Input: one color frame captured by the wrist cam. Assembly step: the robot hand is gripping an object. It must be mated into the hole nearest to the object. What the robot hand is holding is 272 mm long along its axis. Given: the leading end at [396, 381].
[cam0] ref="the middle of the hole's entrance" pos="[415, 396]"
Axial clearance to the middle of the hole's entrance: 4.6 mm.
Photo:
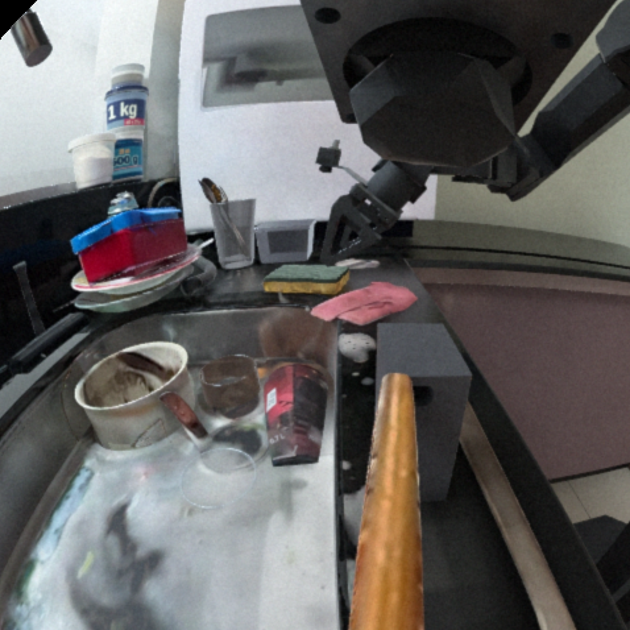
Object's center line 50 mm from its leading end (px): [392, 494]
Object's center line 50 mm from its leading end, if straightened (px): [418, 484]
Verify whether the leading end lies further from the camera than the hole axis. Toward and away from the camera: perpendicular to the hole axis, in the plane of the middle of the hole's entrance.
No
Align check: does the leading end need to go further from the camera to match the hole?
Yes
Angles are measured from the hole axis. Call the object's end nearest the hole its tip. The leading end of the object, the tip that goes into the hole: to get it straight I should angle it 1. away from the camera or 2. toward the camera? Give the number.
1
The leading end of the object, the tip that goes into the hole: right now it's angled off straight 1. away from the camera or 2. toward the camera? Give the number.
2
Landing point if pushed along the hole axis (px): [395, 375]
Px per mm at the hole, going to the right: 2.5
